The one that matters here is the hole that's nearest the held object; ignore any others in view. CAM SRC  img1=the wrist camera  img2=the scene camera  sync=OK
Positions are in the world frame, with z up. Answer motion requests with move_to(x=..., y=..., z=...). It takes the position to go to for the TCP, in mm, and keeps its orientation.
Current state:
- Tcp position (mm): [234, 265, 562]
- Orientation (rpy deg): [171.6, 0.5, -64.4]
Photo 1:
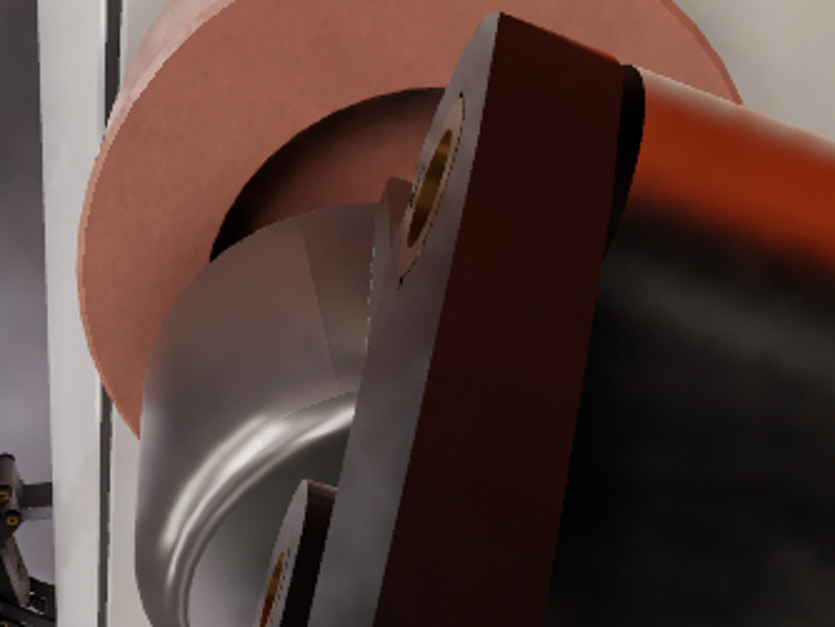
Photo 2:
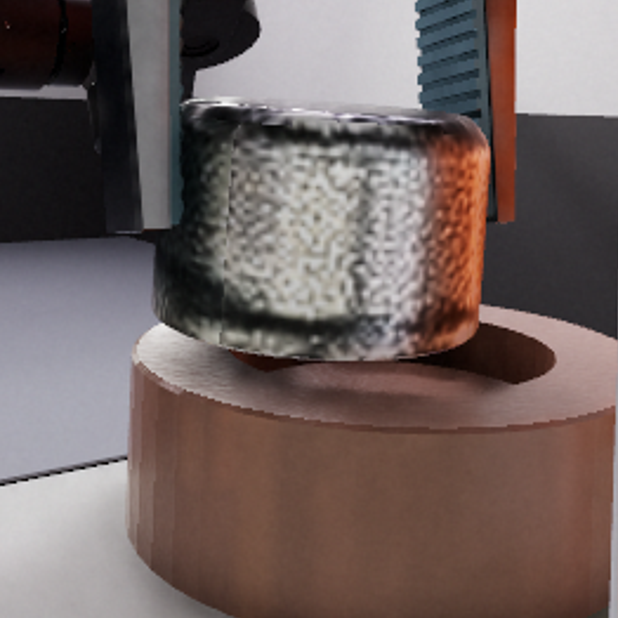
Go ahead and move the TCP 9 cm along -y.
move_to(x=234, y=175, z=562)
